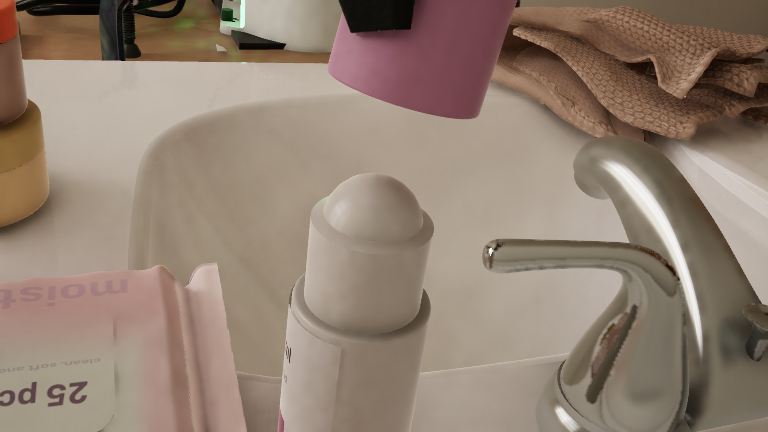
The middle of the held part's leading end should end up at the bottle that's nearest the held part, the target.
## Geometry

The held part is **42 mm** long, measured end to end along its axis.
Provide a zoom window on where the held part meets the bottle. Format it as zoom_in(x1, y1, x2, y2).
zoom_in(240, 0, 580, 340)
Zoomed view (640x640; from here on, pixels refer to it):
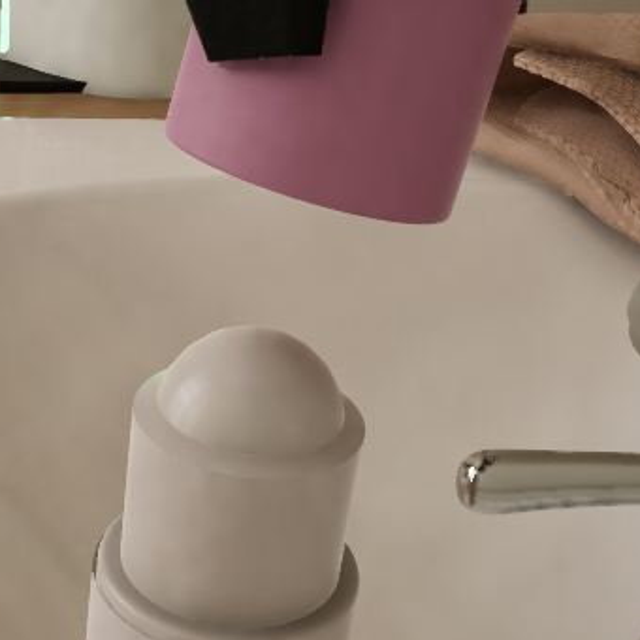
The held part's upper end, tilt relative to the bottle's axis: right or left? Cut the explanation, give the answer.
Right
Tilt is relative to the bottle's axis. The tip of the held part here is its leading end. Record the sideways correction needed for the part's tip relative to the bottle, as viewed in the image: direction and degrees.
Right, 9°
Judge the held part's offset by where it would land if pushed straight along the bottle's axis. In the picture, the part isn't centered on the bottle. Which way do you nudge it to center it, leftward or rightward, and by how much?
Leftward, 2.9 mm
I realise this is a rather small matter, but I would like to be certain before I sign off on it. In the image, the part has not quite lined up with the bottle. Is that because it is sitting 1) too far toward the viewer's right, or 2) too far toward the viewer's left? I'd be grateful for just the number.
1
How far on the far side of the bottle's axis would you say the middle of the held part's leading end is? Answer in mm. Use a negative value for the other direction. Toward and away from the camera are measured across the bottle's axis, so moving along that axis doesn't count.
7.4
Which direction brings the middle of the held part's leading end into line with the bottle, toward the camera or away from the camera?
Toward
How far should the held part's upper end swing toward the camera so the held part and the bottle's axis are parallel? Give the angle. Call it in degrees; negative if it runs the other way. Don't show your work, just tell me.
9
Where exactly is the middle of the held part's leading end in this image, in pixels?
[307, 172]
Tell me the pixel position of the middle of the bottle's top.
[260, 337]
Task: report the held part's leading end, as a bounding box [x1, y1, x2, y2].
[163, 123, 448, 225]
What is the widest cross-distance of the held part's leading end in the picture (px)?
299 px
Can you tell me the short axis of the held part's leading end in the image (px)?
54 px
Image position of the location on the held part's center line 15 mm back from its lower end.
[343, 52]
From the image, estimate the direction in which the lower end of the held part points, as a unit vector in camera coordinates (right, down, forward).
[-0.28, 0.90, 0.34]
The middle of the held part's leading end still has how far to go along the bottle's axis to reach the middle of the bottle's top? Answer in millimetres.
19.8 mm
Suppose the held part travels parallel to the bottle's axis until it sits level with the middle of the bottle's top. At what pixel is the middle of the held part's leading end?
[286, 315]
